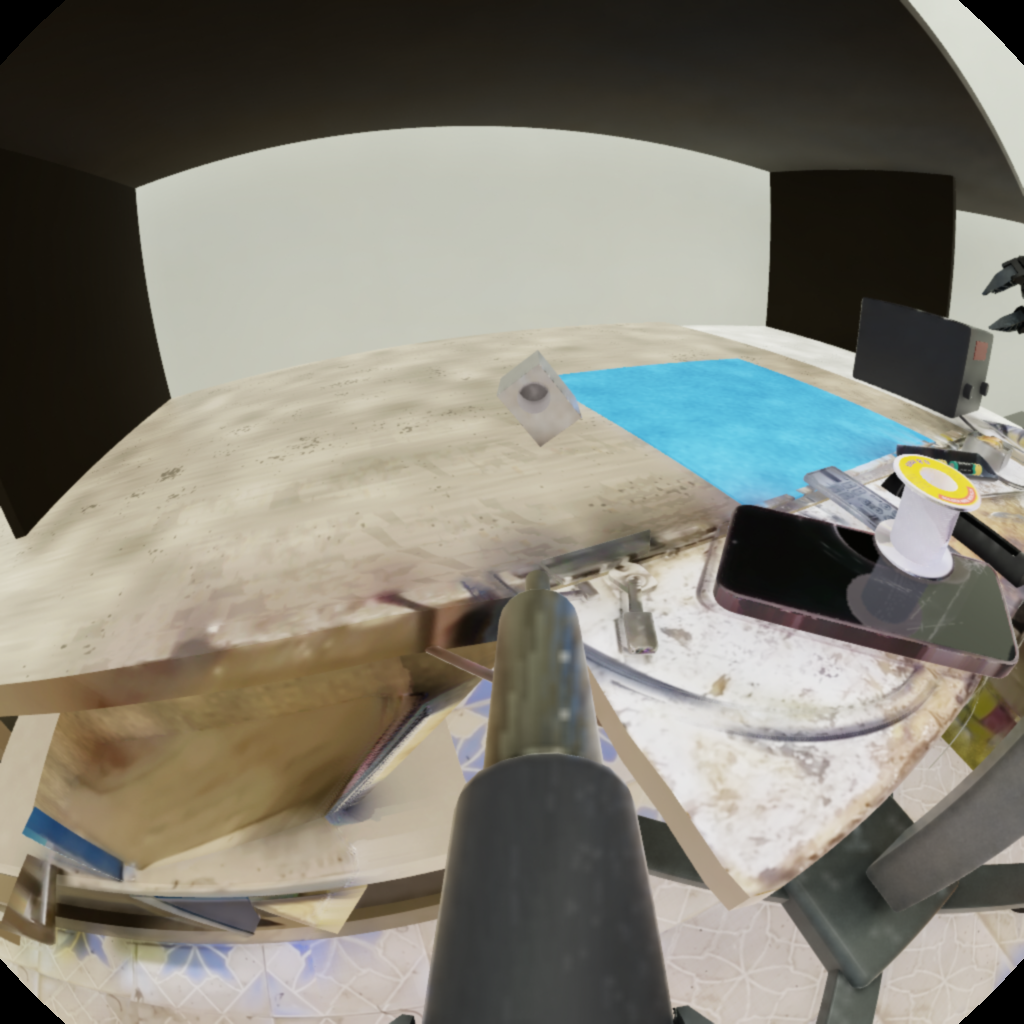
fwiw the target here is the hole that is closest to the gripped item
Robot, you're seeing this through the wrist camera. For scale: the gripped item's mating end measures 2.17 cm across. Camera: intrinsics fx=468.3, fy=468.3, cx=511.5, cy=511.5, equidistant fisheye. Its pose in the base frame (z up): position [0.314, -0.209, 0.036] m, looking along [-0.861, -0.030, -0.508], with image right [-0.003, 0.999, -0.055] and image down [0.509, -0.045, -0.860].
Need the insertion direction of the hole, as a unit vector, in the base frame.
[-1.00, 0.03, 0.00]

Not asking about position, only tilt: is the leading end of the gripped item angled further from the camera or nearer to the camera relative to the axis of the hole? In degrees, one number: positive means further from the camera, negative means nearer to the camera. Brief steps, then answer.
Leading end at (537, 580)
50 mm back along its center line: (540, 675)
If it were straight, that would be at (538, 706)
The difference has a component of 26.8 px nearer to the camera
At about 2.48 px/mm, that's 26.8 / 2.48 = 10.8 mm
Its tail end leans asin(10.8 / 50) = 12° that way, so its leading end points further from the camera
=> 12

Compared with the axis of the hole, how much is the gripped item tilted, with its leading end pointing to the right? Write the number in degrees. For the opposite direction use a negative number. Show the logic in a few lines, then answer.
Leading end at (537, 580)
50 mm back along its center line: (540, 675)
If it were straight, that would be at (538, 706)
The difference has a component of 2.7 px to the right
At about 4.18 px/mm, that's 2.7 / 4.18 = 0.6 mm
Its tail end leans asin(0.6 / 50) = 1° that way, so its leading end points to the left
=> -1

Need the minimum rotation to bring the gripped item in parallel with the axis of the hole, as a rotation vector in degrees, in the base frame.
[0, 12, -1]

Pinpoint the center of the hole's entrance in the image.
(533, 397)

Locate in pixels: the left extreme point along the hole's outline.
(517, 398)

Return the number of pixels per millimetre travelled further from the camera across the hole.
1.3

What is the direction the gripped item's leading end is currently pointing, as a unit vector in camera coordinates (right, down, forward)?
[0.03, -0.31, 0.95]

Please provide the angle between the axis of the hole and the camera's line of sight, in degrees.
17

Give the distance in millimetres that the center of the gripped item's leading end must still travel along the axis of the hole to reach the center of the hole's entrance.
202.6 mm

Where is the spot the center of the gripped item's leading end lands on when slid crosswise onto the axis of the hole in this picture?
(536, 580)

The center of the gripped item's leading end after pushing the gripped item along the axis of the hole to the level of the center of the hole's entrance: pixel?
(534, 398)

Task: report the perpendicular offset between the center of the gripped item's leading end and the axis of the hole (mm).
0.3
